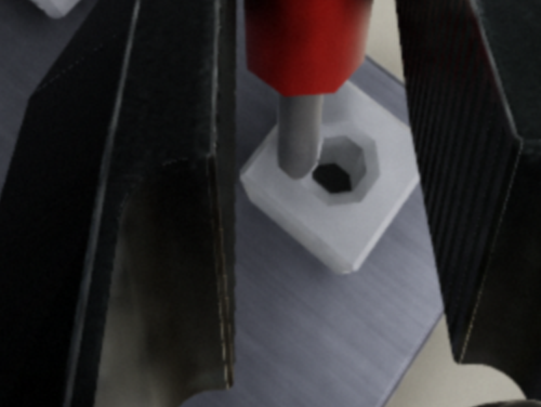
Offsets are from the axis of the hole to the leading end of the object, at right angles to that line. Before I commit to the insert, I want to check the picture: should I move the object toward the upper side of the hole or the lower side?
Move it toward the upper side in the picture.
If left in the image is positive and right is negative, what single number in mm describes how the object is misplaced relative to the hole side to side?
+7.0 mm
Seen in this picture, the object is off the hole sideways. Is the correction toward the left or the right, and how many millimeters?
Toward the right, 7.0 mm
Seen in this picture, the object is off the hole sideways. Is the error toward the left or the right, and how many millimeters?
Toward the left, 7.0 mm
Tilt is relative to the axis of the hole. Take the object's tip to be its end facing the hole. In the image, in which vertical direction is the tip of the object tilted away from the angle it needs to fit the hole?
Down
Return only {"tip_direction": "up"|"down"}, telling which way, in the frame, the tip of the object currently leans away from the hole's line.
{"tip_direction": "down"}
